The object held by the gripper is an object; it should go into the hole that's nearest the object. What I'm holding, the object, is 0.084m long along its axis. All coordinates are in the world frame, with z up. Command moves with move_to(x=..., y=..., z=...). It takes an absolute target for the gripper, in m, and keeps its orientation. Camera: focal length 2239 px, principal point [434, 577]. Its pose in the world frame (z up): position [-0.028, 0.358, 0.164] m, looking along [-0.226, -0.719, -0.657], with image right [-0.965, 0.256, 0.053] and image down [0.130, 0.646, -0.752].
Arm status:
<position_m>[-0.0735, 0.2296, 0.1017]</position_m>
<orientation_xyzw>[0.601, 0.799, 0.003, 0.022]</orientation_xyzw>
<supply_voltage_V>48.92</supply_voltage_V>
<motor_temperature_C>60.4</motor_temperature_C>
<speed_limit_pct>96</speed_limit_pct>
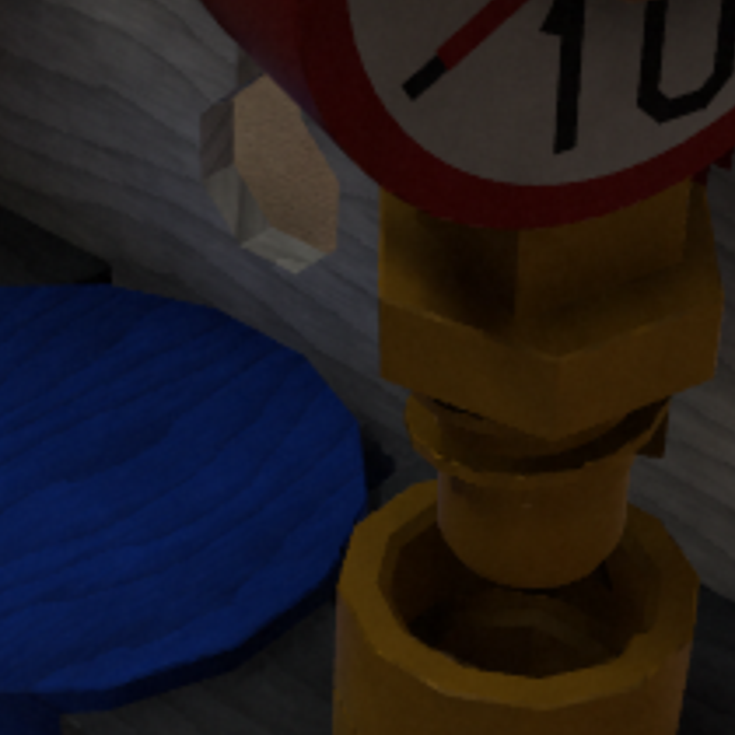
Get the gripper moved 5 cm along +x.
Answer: move_to(x=-0.0235, y=0.2296, z=0.1017)

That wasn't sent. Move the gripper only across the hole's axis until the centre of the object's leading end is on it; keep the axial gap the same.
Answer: move_to(x=-0.0730, y=0.2298, z=0.1017)
